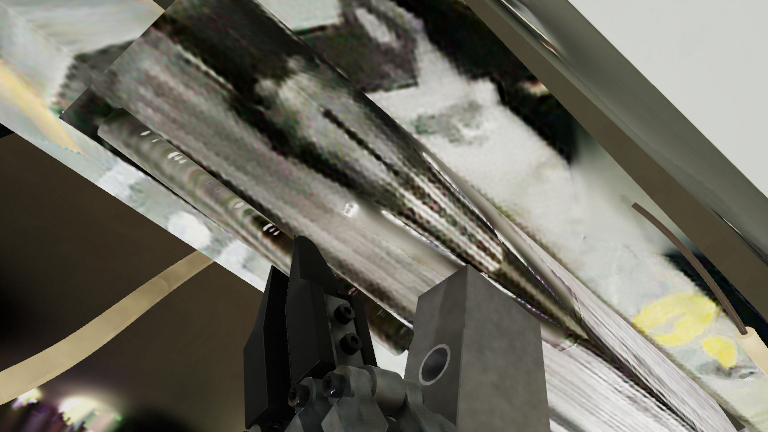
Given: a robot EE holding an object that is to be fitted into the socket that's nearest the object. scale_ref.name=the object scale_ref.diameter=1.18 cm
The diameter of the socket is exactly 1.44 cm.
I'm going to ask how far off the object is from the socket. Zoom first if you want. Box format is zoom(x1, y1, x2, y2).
zoom(370, 312, 490, 432)
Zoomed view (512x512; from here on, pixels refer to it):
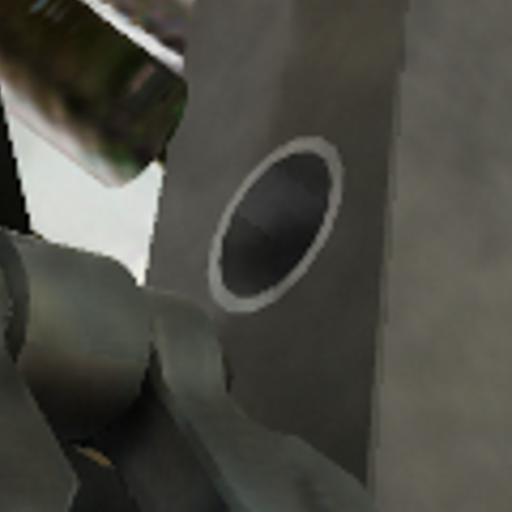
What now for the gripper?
Tilt the object's tail end 3 degrees to the near side, pivoting on its leading end. Move the object 3.1 mm to the near side. Then guide it straight in.
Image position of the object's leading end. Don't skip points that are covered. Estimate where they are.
[143, 131]
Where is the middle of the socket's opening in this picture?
[274, 222]
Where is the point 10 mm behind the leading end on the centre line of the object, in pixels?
[59, 67]
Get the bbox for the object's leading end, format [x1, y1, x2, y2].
[100, 74, 188, 189]
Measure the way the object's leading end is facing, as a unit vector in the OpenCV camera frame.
[0.76, 0.62, 0.20]
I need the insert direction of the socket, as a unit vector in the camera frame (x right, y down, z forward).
[0.75, 0.60, 0.26]
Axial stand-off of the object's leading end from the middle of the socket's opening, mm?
14.3 mm
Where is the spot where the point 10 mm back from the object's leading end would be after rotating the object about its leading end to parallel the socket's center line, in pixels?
[60, 71]
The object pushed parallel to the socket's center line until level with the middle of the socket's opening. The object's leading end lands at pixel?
[258, 213]
